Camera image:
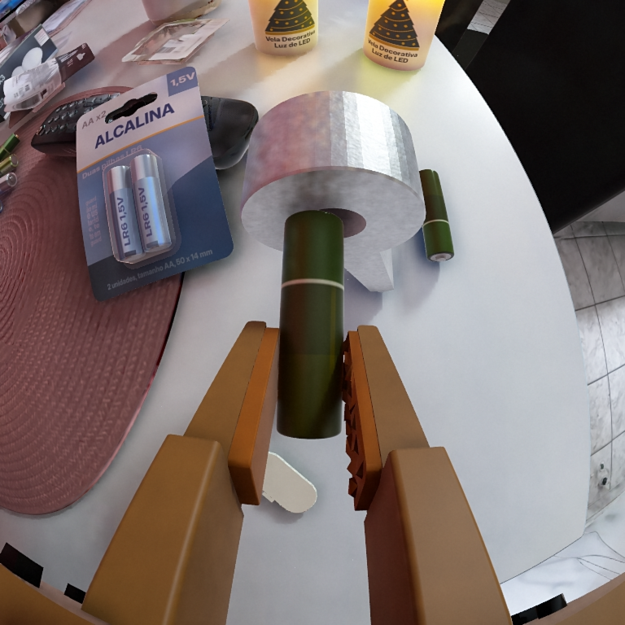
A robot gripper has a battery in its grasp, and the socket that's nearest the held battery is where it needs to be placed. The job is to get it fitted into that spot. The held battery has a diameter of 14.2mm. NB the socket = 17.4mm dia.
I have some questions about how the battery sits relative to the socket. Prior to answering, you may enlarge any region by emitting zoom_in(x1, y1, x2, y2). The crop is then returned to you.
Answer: zoom_in(110, 130, 470, 490)
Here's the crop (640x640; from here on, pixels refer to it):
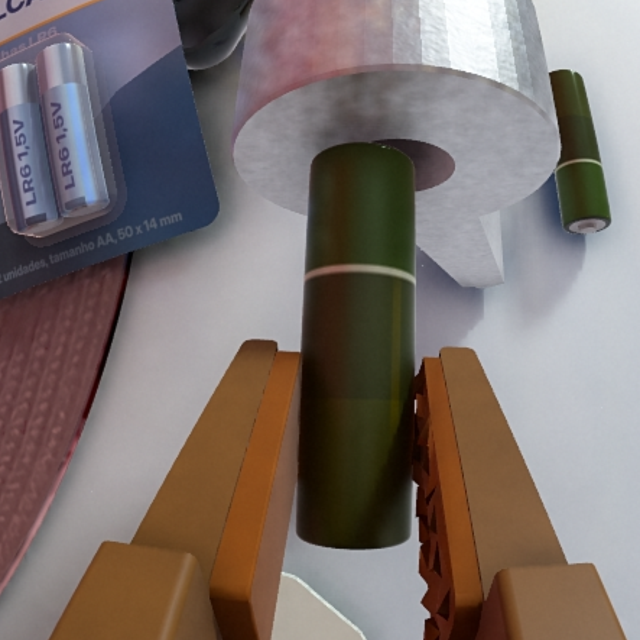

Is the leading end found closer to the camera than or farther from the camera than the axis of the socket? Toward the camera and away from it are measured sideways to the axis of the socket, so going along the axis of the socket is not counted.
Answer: closer

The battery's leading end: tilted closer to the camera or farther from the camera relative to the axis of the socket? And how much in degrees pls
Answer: 1 degree closer

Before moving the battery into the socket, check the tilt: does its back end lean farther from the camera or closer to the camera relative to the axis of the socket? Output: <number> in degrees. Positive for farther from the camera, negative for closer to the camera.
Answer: 1
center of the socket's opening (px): (396, 168)
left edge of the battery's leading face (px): (315, 156)
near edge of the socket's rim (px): (397, 138)
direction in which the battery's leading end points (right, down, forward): [0.02, -0.98, 0.18]
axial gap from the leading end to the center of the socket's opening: 0.08 cm
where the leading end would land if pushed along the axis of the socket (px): (362, 150)
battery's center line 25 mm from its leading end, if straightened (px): (361, 336)
